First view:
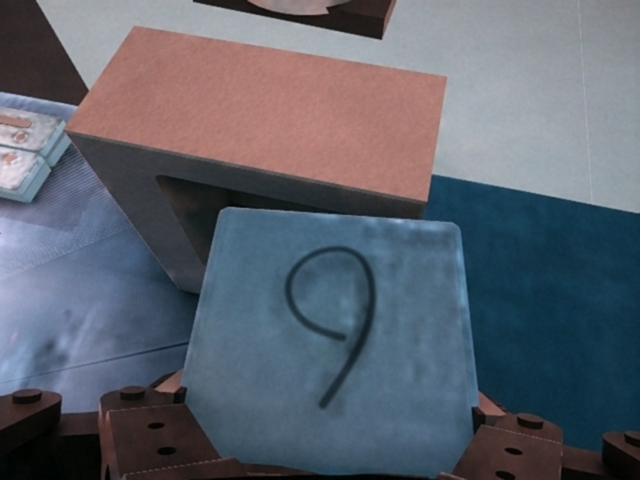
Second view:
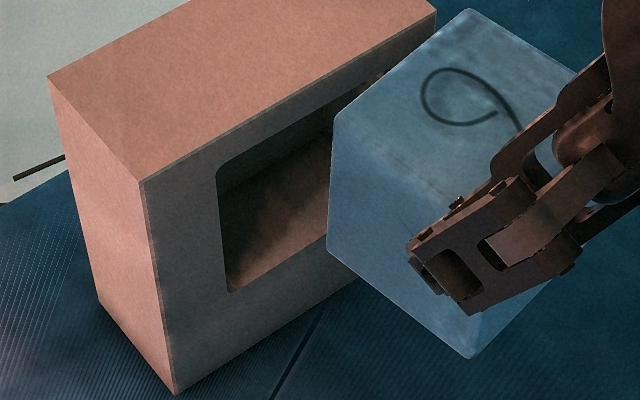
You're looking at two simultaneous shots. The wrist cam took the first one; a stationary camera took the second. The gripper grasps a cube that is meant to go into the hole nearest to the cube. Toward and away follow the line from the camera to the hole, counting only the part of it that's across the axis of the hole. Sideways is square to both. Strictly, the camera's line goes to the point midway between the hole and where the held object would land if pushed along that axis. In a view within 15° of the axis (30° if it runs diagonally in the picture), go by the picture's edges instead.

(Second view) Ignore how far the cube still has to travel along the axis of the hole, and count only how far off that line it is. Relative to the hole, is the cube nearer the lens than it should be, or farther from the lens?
Nearer
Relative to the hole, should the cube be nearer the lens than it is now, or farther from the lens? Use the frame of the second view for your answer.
Farther
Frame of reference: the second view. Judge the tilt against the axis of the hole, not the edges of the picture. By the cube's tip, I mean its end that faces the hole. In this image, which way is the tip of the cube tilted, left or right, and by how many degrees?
Left, 9 degrees
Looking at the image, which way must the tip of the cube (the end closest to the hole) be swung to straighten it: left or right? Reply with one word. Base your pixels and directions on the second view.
right
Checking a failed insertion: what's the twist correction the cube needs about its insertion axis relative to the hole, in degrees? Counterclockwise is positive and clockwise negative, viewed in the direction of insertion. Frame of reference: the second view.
2°
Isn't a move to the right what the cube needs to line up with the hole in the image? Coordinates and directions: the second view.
No
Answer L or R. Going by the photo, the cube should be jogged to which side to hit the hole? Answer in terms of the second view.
L
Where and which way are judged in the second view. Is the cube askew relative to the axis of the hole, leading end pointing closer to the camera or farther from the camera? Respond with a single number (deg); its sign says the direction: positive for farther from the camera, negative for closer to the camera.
-6
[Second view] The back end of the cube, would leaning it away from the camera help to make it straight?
No
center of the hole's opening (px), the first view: (266, 246)
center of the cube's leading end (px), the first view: (334, 264)
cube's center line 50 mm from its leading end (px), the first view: (326, 414)
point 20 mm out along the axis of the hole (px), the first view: (251, 291)
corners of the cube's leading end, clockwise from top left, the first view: (219, 203), (463, 219), (411, 305), (249, 294)
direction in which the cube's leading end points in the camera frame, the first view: [0.06, -0.88, 0.47]
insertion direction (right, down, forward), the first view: [0.24, -0.85, 0.47]
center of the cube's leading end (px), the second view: (394, 128)
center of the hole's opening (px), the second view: (307, 184)
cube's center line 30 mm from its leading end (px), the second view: (462, 176)
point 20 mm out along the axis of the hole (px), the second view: (343, 221)
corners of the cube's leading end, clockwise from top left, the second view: (330, 115), (469, 1), (446, 139), (322, 249)
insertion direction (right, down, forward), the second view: [-0.61, -0.64, 0.47]
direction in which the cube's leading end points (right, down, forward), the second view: [-0.74, -0.55, 0.39]
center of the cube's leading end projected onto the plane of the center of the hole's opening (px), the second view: (376, 112)
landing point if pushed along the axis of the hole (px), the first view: (340, 241)
